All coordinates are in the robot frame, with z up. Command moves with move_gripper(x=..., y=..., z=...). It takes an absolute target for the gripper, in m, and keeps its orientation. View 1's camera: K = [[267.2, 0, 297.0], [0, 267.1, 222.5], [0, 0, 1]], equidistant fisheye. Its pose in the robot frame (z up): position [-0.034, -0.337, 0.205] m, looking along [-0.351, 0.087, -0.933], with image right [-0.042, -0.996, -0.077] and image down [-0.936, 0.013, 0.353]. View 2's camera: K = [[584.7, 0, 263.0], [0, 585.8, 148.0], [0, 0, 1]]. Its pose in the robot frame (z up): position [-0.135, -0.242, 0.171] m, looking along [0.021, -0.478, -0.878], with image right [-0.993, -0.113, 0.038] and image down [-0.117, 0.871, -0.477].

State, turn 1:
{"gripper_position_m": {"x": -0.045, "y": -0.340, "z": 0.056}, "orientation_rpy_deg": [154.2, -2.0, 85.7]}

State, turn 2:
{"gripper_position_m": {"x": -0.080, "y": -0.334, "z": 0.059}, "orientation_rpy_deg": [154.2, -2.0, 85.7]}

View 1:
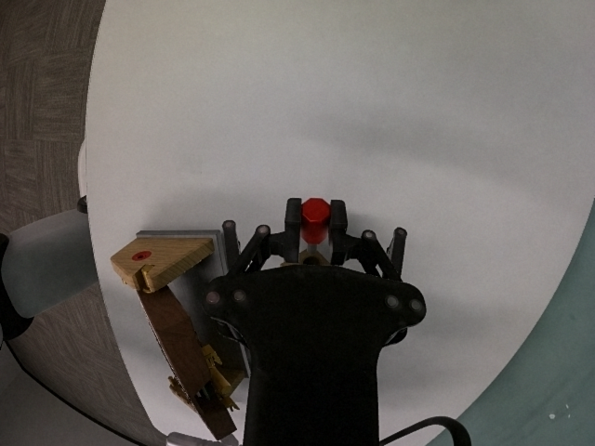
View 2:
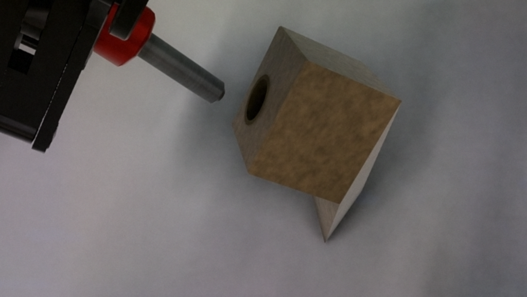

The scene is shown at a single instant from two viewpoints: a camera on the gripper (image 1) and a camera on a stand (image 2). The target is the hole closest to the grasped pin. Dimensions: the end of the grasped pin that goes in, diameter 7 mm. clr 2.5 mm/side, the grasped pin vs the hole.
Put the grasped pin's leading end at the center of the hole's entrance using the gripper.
move_gripper(x=-0.090, y=-0.334, z=0.060)
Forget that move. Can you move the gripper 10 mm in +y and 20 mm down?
move_gripper(x=-0.080, y=-0.324, z=0.039)
